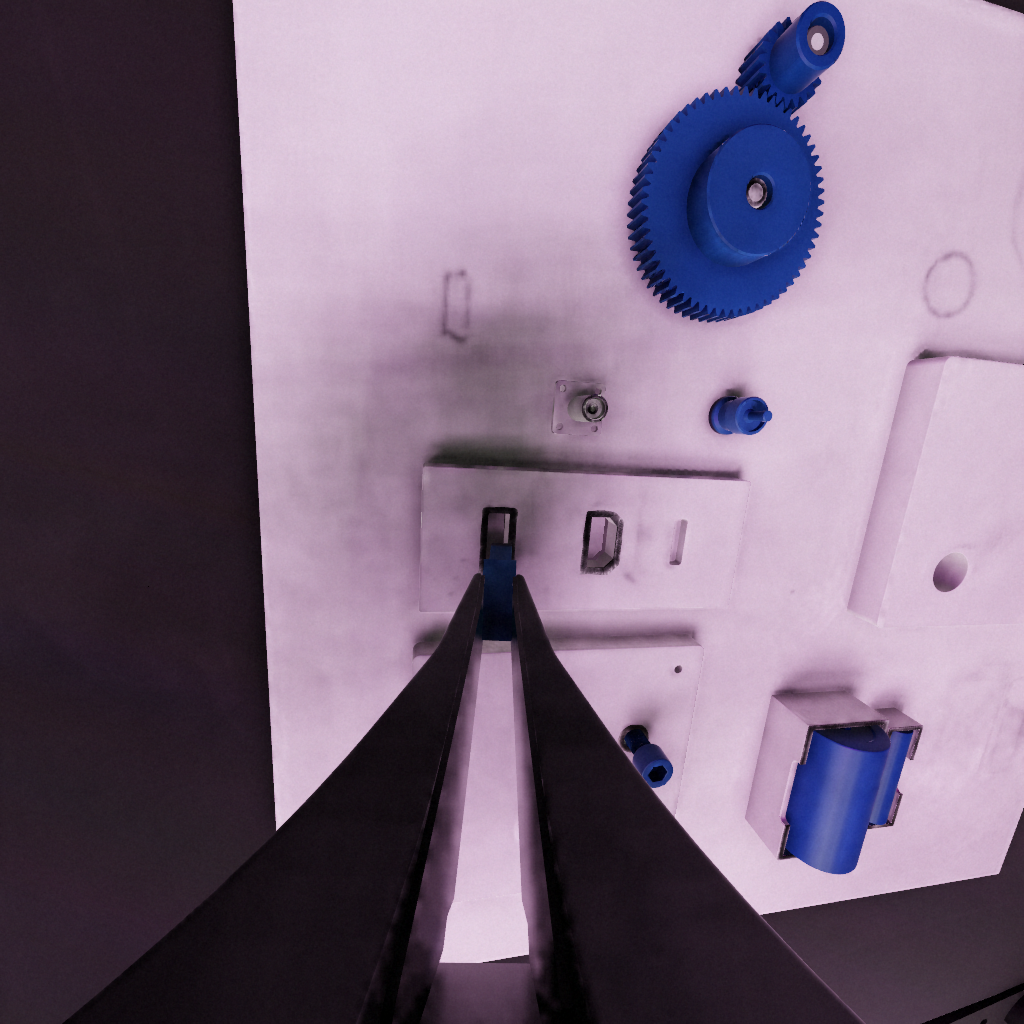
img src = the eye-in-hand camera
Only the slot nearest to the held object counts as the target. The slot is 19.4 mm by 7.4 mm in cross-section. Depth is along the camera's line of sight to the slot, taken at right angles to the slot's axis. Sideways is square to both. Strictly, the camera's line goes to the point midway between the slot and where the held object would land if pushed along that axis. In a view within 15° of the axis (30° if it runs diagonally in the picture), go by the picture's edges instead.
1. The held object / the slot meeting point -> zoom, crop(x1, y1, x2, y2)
crop(450, 470, 630, 650)
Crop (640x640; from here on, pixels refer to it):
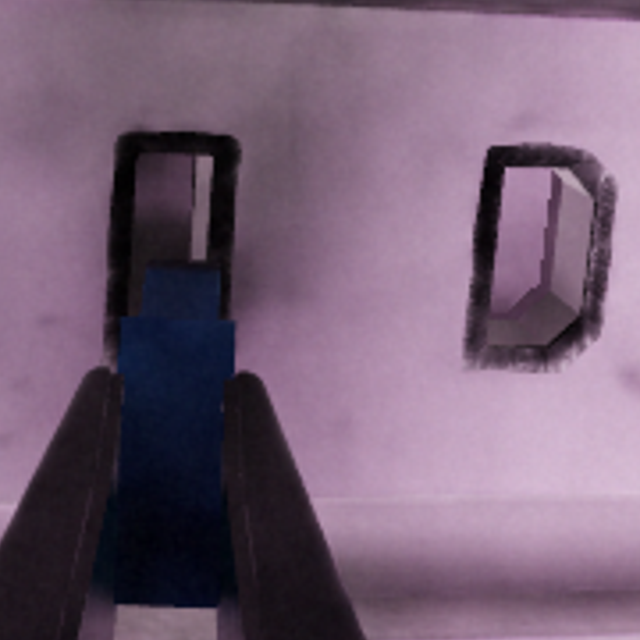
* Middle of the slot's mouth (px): (169, 254)
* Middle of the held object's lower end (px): (181, 349)
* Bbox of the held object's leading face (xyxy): [144, 258, 220, 434]
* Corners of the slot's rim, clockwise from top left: (136, 152), (215, 154), (201, 352), (124, 352)
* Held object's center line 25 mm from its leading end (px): (167, 541)
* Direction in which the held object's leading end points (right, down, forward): [0.02, -0.46, 0.89]
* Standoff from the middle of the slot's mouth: 9.8 mm
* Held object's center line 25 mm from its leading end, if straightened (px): (235, 466)
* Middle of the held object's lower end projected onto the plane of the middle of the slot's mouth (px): (164, 313)

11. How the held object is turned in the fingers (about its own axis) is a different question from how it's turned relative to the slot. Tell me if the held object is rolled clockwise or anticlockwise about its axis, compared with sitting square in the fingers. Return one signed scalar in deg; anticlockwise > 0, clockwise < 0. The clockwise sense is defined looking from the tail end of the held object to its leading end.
0

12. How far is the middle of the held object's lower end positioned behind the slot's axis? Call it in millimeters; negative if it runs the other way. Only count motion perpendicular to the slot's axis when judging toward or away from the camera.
5.0

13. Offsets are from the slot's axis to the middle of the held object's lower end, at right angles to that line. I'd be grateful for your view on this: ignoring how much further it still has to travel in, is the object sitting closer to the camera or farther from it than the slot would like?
farther

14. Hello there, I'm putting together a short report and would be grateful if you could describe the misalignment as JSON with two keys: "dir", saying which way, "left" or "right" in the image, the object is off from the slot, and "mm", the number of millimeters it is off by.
{"dir": "left", "mm": 2.9}

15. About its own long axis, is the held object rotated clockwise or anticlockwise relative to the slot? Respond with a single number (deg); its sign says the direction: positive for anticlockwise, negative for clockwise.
3

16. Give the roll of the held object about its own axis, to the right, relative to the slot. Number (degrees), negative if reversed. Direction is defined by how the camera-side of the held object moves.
-3

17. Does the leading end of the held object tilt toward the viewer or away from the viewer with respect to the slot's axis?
Toward

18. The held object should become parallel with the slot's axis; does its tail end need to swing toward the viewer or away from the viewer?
Toward
